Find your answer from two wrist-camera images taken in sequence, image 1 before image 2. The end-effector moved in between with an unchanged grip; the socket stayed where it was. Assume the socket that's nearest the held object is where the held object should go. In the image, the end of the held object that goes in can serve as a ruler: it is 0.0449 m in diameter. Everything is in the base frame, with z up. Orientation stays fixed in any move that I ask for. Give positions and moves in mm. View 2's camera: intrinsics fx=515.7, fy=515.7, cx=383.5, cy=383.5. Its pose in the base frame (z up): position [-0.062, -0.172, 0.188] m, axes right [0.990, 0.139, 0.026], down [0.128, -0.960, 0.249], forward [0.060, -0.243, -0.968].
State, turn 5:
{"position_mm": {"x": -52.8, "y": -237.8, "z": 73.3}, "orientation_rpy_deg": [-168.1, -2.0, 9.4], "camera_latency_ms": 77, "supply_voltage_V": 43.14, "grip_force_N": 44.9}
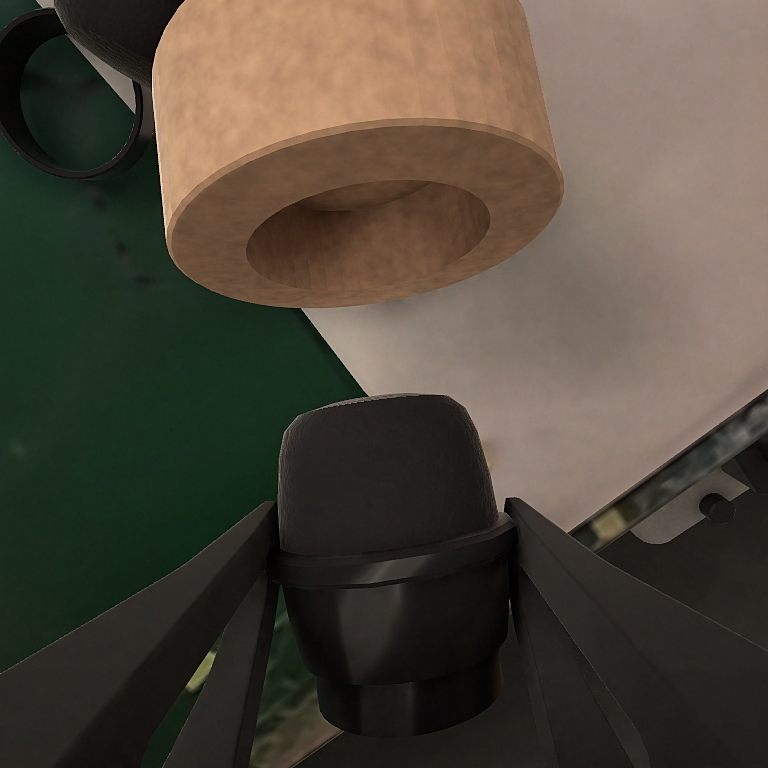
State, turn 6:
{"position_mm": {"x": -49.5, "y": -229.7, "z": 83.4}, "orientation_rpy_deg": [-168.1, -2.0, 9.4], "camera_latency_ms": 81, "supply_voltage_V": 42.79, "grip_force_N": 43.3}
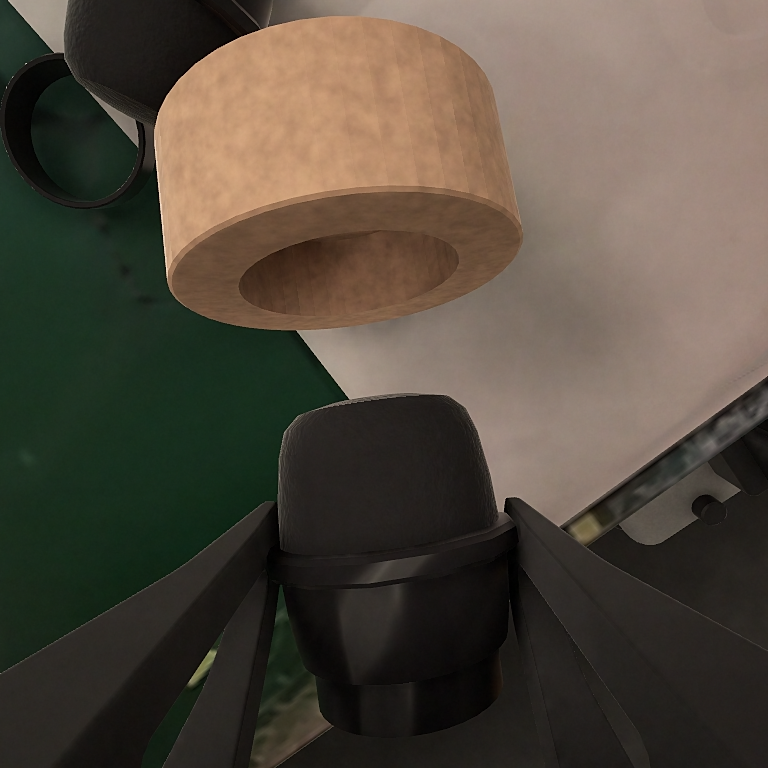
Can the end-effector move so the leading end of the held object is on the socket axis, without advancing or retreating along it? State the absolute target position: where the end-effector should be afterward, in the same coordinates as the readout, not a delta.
{"x": -50.0, "y": -231.5, "z": 79.7}

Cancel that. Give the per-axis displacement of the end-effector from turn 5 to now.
{"x": 3.3, "y": 8.1, "z": 10.1}

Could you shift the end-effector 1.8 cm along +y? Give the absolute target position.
{"x": -49.5, "y": -211.7, "z": 83.4}
